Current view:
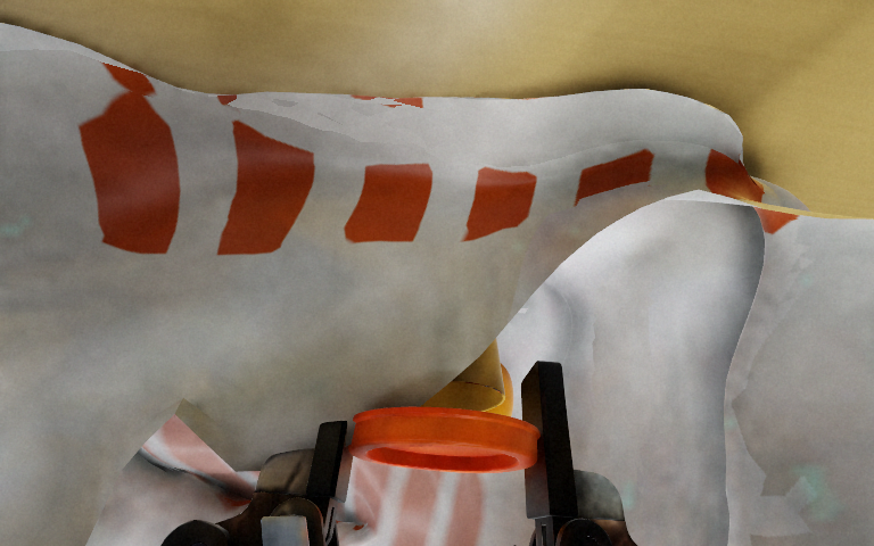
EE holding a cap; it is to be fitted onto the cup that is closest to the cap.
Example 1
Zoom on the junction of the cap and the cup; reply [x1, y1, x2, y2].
[270, 176, 640, 546]
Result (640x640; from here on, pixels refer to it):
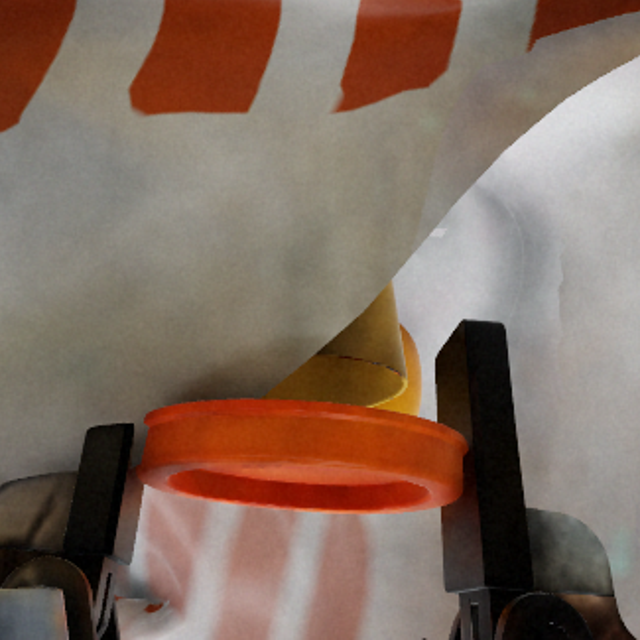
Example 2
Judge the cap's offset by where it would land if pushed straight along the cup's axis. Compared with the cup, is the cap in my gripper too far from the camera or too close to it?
It's too close to the camera.
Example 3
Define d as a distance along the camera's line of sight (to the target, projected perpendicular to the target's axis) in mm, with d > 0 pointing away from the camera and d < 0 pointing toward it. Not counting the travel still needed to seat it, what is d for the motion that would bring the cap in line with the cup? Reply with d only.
18
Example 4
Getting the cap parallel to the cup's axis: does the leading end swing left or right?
Left
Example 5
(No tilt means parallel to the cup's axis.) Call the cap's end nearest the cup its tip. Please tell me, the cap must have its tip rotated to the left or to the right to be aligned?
To the left.
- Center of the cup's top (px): (287, 390)
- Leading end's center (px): (300, 438)
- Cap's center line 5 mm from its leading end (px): (299, 472)
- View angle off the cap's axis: 79 deg
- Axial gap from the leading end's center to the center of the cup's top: 12 mm
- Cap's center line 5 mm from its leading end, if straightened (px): (301, 472)
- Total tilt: 4 deg
